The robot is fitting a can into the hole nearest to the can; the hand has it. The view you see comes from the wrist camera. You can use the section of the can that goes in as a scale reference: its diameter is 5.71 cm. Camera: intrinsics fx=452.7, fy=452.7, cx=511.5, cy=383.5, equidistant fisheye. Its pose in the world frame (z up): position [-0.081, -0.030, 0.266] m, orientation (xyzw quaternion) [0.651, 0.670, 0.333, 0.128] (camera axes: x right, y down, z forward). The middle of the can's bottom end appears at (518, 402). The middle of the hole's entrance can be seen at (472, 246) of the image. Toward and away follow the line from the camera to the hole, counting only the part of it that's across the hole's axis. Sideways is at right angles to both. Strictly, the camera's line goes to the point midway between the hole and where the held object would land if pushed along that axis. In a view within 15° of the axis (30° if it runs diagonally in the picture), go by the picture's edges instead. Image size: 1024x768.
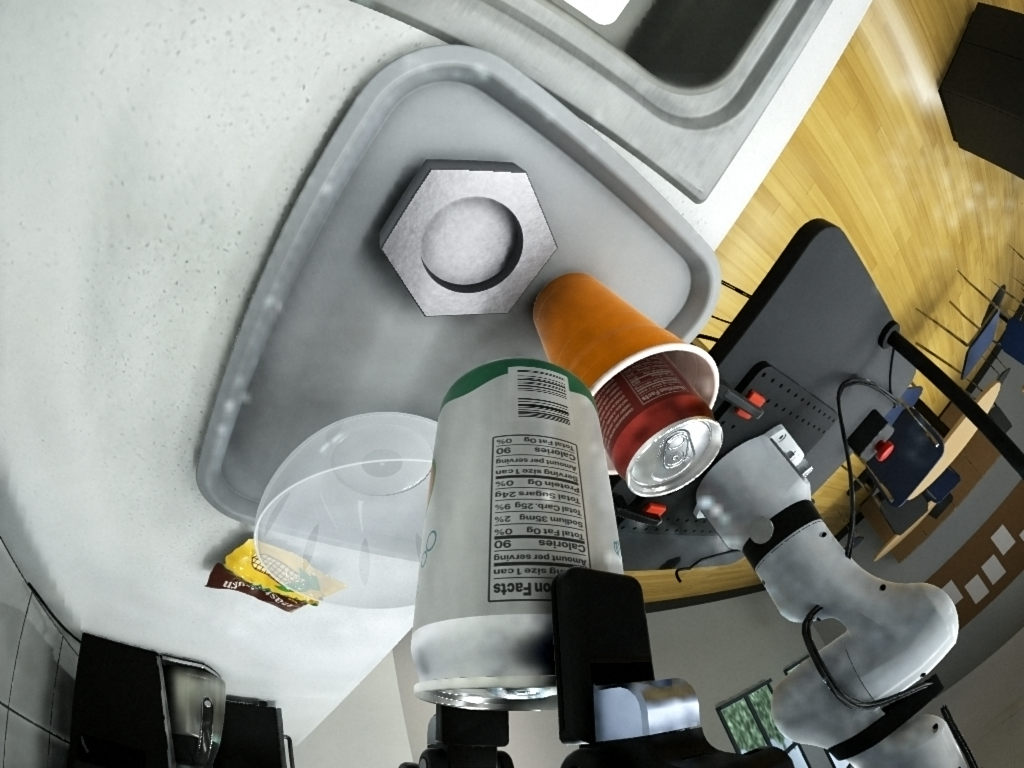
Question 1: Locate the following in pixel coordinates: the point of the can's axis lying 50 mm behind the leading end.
(519, 519)
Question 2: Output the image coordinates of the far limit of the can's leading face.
(536, 440)
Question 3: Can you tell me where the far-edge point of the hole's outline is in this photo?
(491, 287)
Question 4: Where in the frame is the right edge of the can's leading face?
(578, 387)
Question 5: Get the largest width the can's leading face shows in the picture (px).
125 px
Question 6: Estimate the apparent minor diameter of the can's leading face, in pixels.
88 px
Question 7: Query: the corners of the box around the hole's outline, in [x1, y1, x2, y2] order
[420, 196, 523, 293]
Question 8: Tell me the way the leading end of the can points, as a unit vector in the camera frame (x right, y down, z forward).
[0.00, -0.68, 0.73]
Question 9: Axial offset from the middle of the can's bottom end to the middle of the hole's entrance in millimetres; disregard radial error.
113.8 mm
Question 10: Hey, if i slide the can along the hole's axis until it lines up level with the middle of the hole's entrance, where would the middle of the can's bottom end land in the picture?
(464, 275)
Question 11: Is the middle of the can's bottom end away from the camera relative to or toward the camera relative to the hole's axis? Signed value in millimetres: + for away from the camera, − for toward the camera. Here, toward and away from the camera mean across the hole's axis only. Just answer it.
14.0
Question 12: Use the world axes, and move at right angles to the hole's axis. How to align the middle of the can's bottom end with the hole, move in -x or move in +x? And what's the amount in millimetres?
-x, 17.6 mm
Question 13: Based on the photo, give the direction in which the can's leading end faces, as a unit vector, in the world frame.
[-0.10, 0.25, -0.96]
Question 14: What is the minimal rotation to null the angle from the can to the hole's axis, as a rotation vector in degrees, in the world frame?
[-14, -6, 0]
